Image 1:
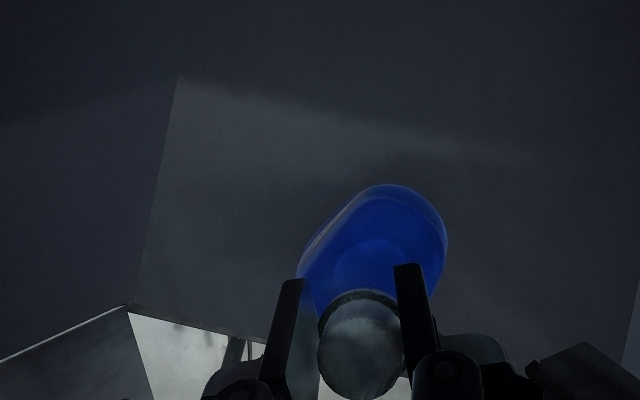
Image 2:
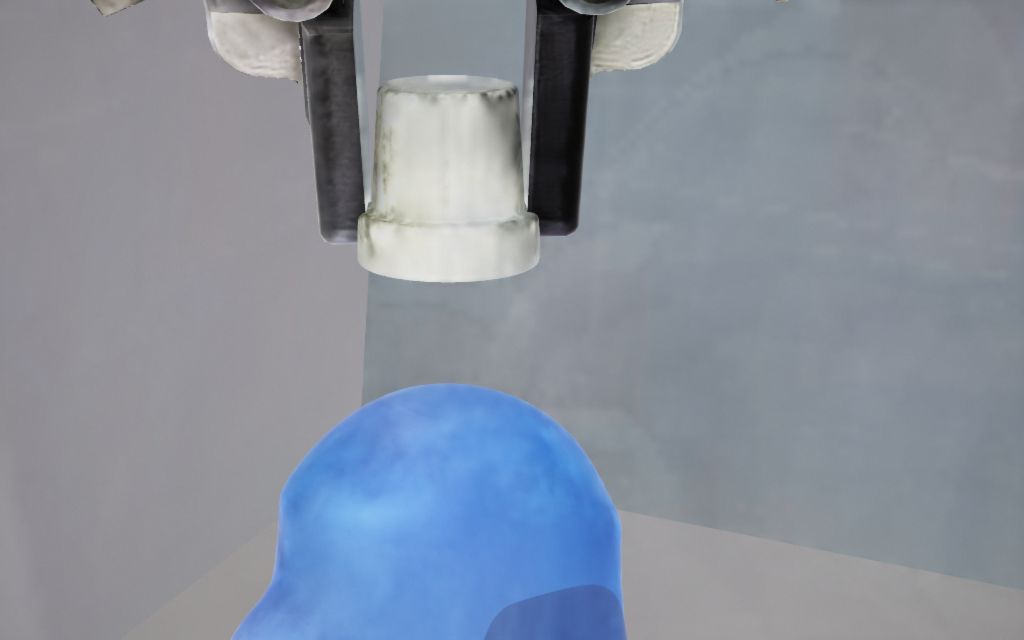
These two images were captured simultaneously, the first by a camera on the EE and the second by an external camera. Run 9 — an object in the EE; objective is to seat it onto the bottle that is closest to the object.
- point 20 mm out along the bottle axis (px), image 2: (454, 261)
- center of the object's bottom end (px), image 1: (366, 334)
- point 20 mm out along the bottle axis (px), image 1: (365, 306)
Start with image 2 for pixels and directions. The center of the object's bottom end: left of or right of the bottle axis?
left
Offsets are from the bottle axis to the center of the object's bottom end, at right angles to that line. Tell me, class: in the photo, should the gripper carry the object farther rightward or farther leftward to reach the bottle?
It should carry it farther rightward.
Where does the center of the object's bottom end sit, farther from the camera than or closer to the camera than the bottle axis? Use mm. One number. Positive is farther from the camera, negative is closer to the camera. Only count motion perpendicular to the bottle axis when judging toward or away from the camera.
-7.1
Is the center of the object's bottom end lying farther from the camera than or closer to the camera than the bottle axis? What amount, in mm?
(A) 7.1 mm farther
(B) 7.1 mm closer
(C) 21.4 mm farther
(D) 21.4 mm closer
B
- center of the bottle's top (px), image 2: (446, 392)
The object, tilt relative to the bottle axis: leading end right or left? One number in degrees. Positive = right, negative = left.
3
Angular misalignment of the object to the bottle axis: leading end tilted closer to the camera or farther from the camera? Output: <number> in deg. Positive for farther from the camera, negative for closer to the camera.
-1
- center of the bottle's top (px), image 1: (365, 293)
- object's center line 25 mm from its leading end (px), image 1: (358, 359)
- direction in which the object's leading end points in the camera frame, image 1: [0.14, 0.00, 0.99]
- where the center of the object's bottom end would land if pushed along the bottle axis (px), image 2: (439, 408)
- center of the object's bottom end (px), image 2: (448, 261)
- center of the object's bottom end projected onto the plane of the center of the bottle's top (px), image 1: (366, 317)
